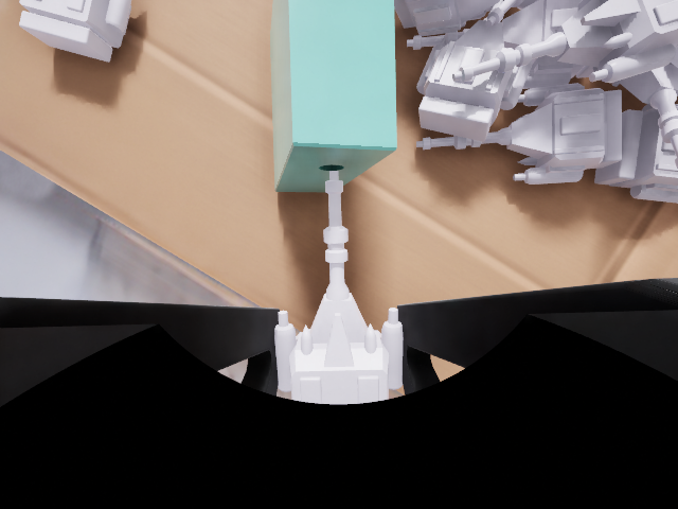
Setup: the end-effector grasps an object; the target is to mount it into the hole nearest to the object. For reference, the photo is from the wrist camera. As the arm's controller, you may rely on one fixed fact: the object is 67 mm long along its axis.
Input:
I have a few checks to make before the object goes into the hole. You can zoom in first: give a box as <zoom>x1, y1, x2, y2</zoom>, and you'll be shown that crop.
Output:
<zoom>270, 140, 420, 290</zoom>
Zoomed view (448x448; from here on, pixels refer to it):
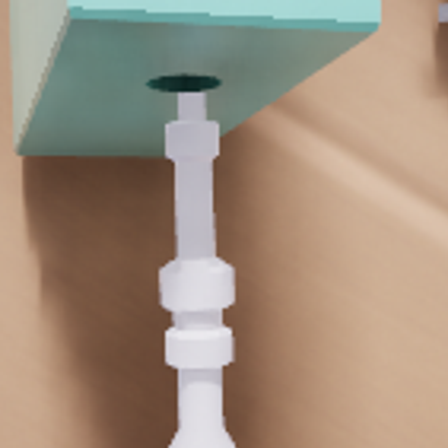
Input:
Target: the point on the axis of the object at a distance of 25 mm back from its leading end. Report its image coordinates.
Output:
(200, 388)
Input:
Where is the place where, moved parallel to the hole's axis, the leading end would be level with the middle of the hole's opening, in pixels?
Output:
(190, 67)
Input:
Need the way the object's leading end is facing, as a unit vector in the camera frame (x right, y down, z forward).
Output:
[-0.03, -0.98, -0.22]
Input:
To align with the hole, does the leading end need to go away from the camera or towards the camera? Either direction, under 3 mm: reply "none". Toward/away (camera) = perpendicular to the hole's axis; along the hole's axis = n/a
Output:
Away
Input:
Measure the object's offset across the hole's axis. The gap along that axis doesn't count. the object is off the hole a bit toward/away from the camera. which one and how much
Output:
toward, 5.7 mm
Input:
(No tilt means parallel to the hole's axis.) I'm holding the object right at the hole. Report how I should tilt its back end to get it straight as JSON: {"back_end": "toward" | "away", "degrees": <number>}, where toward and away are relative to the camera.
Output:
{"back_end": "toward", "degrees": 10.6}
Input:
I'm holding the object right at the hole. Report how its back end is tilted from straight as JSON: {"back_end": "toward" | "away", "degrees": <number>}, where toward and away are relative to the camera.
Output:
{"back_end": "away", "degrees": 10.6}
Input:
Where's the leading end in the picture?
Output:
(191, 92)
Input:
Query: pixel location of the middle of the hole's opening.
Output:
(184, 83)
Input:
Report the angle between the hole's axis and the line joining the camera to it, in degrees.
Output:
77.3°
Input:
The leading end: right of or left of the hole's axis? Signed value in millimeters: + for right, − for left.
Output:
0.6
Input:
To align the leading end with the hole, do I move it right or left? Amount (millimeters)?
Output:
Left, 0.6 mm
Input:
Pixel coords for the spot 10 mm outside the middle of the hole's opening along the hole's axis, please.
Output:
(187, 198)
